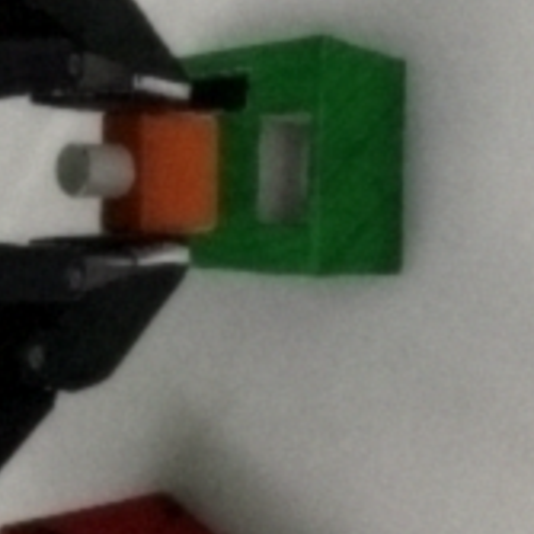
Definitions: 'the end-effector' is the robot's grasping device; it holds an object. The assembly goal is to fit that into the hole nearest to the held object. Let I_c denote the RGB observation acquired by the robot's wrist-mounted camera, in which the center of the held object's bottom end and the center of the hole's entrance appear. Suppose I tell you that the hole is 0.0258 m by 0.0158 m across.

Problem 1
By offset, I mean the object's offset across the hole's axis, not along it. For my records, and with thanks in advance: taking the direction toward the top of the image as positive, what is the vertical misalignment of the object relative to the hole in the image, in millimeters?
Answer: -3 mm
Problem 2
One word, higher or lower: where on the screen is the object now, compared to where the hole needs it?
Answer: lower
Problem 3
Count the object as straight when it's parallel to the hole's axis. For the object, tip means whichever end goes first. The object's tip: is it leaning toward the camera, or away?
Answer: away
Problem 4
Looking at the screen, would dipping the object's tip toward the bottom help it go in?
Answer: Yes
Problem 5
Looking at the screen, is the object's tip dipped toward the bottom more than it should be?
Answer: No
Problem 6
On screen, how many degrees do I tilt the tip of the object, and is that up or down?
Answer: 3°, down
